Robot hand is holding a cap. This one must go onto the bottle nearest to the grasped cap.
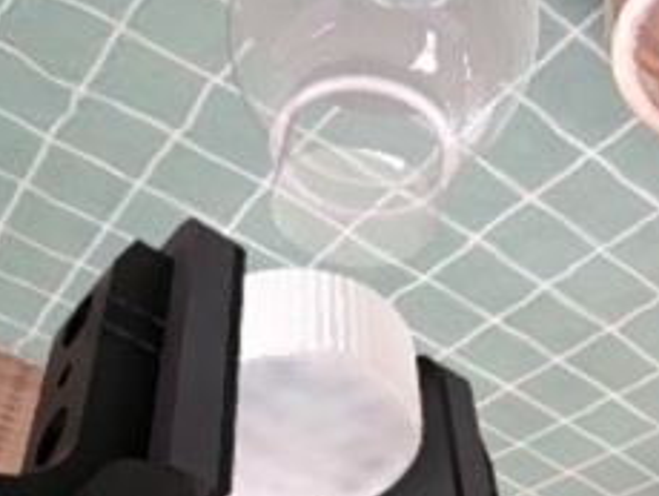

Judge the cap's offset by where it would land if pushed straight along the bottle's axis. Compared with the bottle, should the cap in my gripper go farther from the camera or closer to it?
It should go farther from the camera.
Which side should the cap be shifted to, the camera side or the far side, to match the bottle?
The far side, 7 mm.
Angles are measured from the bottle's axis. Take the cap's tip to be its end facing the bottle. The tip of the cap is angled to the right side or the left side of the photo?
It is angled to the left side.
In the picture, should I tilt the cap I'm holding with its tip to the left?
No
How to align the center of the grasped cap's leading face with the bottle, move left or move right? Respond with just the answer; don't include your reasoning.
Right
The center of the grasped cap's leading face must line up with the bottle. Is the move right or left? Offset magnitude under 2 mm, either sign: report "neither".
Right
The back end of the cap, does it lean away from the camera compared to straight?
No
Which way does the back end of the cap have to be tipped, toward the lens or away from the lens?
Away from the lens
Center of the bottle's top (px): [354, 211]
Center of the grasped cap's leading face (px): [292, 361]
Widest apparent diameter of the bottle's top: 171 px
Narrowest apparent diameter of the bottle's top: 119 px
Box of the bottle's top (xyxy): [270, 146, 439, 267]
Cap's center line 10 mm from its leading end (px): [292, 421]
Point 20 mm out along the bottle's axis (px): [338, 312]
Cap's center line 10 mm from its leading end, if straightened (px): [278, 429]
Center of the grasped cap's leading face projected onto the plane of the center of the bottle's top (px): [328, 171]
